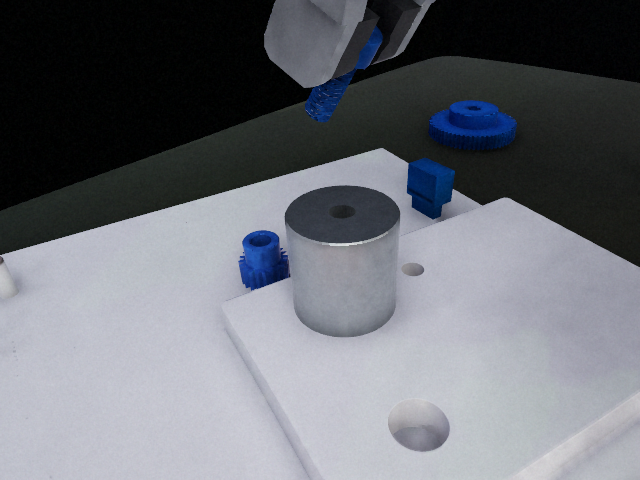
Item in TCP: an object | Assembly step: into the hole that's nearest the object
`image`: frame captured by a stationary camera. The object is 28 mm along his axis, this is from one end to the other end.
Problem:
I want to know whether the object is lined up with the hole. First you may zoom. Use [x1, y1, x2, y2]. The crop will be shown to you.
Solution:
[150, 20, 440, 310]
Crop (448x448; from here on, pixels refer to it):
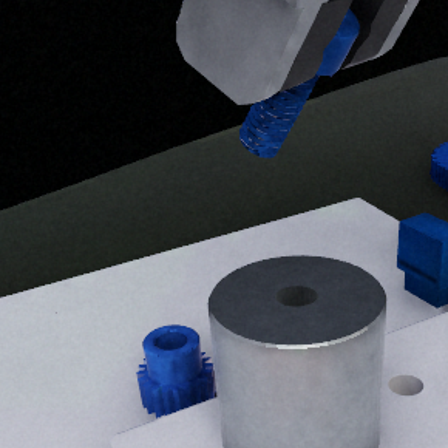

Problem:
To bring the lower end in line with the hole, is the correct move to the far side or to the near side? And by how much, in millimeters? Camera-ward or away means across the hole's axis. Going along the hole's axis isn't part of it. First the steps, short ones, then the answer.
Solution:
Lower end at (257, 143), hole at (296, 296)
Gap along the axis ≈ 36.1 mm
Pushed straight in, it lands at (266, 310)
Its miss has a component of 12.9 px to the near side
Scale that way ≈ 2.41 px/mm
Offset = 12.9 / 2.41 = 5.4 mm
=> far side, 5.4 mm

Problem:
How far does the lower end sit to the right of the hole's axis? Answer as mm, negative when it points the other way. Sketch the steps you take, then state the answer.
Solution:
Lower end at (257, 143), hole at (296, 296)
Gap along the axis ≈ 36.1 mm
Pushed straight in, it lands at (266, 310)
Its miss has a component of 30.2 px left
Scale that way ≈ 4.68 px/mm
Offset = 30.2 / 4.68 = 6.5 mm
=> -6.5

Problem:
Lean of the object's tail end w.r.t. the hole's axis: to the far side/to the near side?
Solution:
near side
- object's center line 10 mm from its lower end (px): (279, 100)
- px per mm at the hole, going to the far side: 2.4
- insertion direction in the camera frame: [0.05, 0.83, 0.56]
